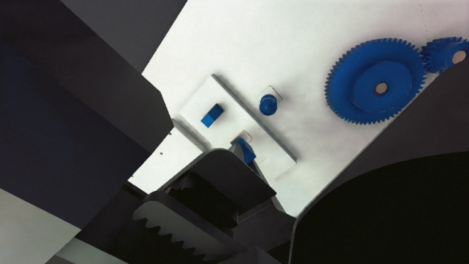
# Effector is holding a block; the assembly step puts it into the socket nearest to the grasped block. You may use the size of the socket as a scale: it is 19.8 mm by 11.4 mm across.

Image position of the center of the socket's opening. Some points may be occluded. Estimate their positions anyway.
(241, 141)
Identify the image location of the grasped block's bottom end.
(236, 146)
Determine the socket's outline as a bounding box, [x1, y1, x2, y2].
[231, 131, 250, 149]
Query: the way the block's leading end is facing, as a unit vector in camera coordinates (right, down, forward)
[-0.10, -0.34, 0.93]
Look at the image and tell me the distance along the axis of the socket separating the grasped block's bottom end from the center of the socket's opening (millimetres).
14
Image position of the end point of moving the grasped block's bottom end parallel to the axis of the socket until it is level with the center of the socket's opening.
(239, 139)
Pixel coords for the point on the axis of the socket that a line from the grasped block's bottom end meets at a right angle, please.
(238, 148)
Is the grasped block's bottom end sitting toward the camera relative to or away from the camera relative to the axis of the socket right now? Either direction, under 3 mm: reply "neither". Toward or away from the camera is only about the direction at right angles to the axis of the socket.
neither
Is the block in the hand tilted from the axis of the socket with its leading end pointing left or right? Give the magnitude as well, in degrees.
Unclear from this view: somewhere between 21° left and 7° right. A closer look or another angle would help.
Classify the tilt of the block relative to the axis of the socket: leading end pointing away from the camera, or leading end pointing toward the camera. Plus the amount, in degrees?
Unclear from this view: somewhere between 12° toward and 16° away. I'd look again from closer, or from another side.
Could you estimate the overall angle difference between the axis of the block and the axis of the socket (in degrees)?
17
